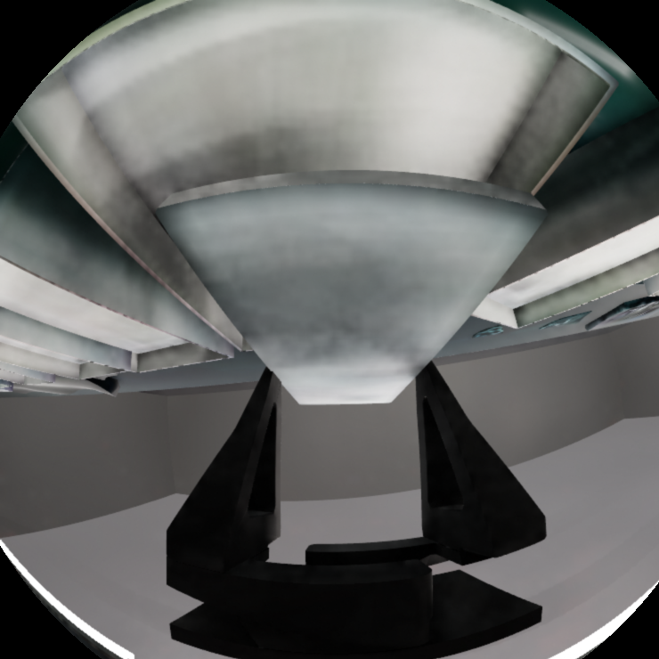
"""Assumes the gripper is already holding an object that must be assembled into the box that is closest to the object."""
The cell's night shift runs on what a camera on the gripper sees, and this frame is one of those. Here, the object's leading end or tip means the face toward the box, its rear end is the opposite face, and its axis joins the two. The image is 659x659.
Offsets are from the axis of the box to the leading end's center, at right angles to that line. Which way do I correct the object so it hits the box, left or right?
left
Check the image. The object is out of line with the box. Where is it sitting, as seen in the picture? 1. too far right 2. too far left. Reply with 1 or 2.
1
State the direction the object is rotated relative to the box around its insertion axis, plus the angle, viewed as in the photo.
counterclockwise, 3°
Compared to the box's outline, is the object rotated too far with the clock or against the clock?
against
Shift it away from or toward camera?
Toward
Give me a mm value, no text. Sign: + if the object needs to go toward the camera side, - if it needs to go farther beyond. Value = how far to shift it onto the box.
18.0
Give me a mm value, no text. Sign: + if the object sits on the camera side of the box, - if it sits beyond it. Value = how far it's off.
-18.0
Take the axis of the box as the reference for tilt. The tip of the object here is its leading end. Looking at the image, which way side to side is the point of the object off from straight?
Right
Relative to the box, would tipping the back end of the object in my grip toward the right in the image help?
Yes
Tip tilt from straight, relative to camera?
8° away from the camera.
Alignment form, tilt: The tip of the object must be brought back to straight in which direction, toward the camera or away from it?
The tip must be brought back 8° toward the camera.
